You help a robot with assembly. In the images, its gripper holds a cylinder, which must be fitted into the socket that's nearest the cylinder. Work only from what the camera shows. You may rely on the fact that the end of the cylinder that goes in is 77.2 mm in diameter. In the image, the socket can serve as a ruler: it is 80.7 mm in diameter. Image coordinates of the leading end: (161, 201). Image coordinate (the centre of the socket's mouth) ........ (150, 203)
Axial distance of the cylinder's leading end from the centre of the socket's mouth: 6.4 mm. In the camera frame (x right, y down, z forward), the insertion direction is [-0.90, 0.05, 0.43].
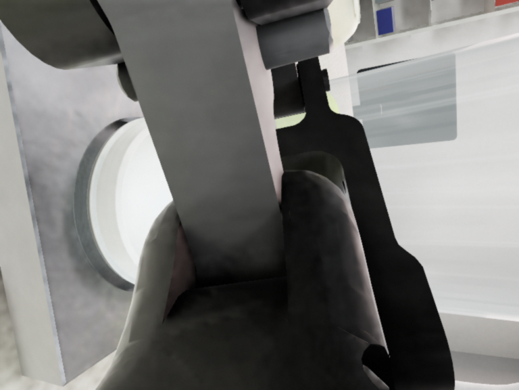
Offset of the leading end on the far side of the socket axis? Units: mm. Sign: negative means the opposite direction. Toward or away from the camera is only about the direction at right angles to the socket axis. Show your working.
Leading end at (161, 201), socket at (150, 203)
Gap along the axis ≈ 6.4 mm
Pushed straight in, it lands at (151, 202)
Its miss has a component of 0.9 px further from the camera
Scale that way ≈ 1.5 px/mm
Offset = 0.9 / 1.5 = 0.6 mm
Answer: 0.6
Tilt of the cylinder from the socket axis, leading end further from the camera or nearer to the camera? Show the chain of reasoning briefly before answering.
If it were straight, the cylinder would be seen about 49° from end-on
It's seen about 45° from end-on
Its tail end leans 49 - 45 = 4° nearer to the camera, so its leading end points further from the camera
Answer: further
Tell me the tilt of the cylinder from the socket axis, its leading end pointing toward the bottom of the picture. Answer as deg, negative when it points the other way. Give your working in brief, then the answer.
Leading end at (161, 201)
50 mm back along its center line: (254, 199)
If it were straight, that would be at (258, 196)
The difference has a component of 2.3 px toward the bottom of the picture
At about 2.5 px/mm, that's 2.3 / 2.5 = 0.9 mm
Its tail end leans asin(0.9 / 50) = 1° that way, so its leading end points toward the top of the picture
Answer: -1
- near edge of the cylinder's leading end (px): (86, 205)
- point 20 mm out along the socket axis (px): (184, 202)
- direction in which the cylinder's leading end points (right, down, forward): [-0.87, 0.03, 0.49]
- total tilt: 4 deg
